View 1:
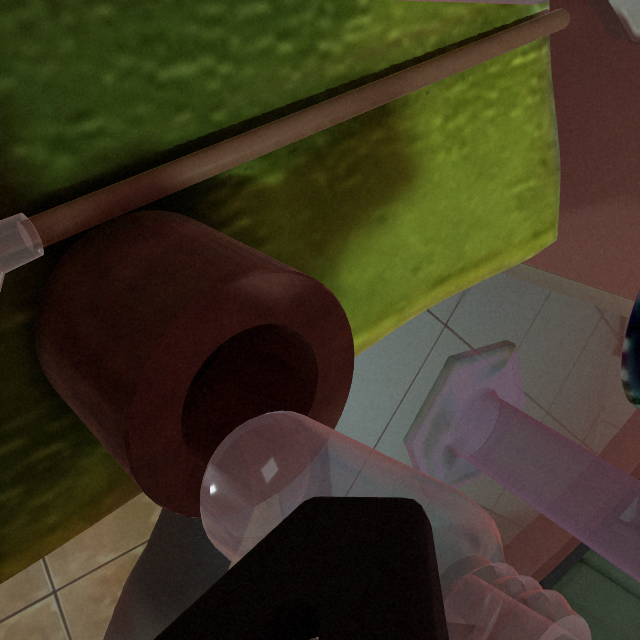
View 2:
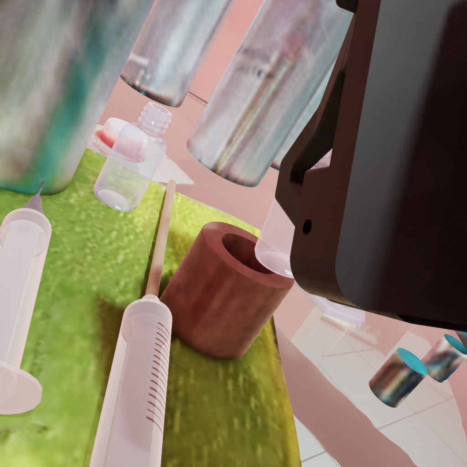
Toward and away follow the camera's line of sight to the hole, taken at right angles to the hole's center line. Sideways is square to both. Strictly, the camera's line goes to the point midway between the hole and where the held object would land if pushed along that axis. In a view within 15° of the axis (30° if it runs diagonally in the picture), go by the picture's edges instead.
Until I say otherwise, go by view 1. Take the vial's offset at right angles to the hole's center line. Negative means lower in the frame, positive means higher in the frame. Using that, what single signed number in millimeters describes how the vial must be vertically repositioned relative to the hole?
+8 mm
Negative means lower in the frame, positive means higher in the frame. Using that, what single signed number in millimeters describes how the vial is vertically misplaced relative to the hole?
-8 mm
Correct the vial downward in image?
No
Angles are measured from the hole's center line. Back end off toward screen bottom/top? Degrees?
Toward screen top, 5°
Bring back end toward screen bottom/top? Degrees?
Toward screen bottom, 5°
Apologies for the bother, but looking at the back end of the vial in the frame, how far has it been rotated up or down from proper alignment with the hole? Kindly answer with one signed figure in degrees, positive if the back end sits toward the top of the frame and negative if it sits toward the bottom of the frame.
+5°
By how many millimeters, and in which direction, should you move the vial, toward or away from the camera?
9 mm toward the camera
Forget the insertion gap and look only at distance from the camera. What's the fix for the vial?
Move it toward the camera.
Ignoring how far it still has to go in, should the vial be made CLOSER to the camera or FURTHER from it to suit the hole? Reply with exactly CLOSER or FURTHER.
CLOSER
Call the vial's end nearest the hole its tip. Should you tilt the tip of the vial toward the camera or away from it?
toward
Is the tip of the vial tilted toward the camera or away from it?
away
